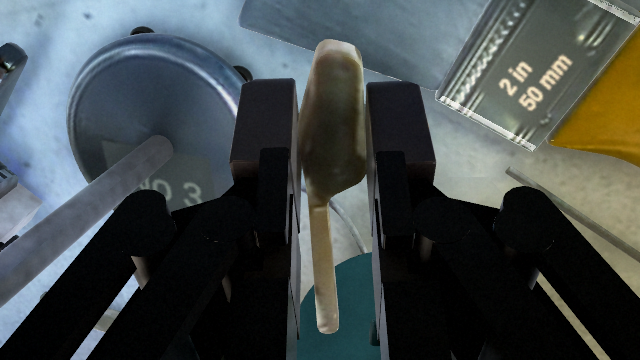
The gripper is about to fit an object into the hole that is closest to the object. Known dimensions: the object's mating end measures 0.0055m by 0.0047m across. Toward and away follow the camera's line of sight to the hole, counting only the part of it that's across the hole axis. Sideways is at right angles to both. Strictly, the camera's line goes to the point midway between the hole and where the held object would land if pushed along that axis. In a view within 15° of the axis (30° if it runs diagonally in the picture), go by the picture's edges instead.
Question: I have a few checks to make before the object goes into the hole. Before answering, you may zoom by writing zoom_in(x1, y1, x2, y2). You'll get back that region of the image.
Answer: zoom_in(270, 150, 480, 360)
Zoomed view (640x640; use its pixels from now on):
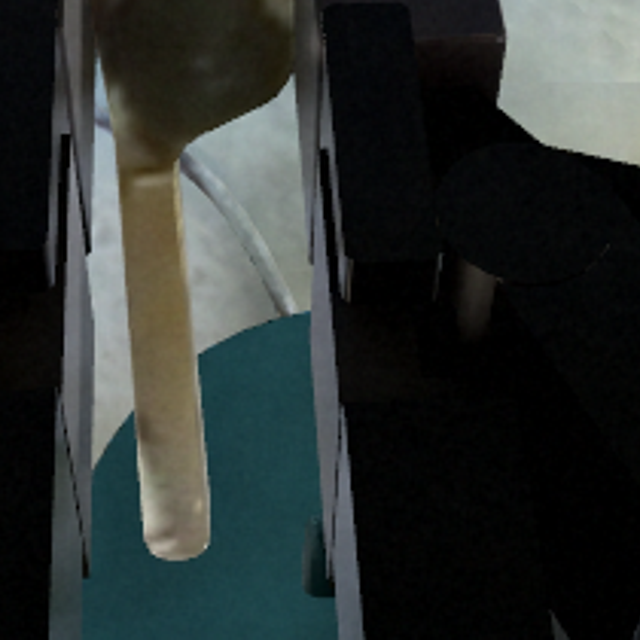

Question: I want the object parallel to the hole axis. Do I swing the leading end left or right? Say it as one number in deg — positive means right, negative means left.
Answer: 14

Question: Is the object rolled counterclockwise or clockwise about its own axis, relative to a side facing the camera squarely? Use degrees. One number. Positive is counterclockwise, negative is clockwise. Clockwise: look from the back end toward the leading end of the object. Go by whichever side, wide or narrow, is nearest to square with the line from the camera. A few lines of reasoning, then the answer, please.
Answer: Across its leading end, its midline runs from [147, 535] to [209, 533]
Square to the camera, that would run from [147, 536] to [209, 531]
So it's rolled about 3° clockwise
Answer: -3

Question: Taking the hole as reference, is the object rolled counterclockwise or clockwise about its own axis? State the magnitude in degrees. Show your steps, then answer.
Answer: Across its leading end, its midline runs from [147, 535] to [209, 533]
Matched to the hole, that would run from [147, 531] to [208, 537]
So it's rolled about 9° counterclockwise
Answer: 9° counterclockwise

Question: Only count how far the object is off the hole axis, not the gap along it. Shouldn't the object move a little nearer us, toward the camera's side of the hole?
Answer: No

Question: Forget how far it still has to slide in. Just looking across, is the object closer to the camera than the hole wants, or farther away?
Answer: closer

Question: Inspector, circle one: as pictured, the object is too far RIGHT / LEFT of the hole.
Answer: Left

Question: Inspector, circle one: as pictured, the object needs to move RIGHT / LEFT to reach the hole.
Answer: Right

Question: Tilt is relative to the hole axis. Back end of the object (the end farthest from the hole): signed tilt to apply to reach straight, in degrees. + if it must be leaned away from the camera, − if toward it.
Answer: -10°
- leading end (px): [178, 534]
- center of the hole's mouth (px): [342, 555]
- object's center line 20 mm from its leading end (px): [163, 340]
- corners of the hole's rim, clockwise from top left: [305, 512], [384, 514], [380, 599], [299, 597]
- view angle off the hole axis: 24°
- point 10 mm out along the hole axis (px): [324, 507]
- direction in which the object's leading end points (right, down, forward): [0.06, 0.79, 0.62]
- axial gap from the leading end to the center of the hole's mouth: 30.2 mm
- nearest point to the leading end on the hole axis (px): [282, 392]
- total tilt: 17°
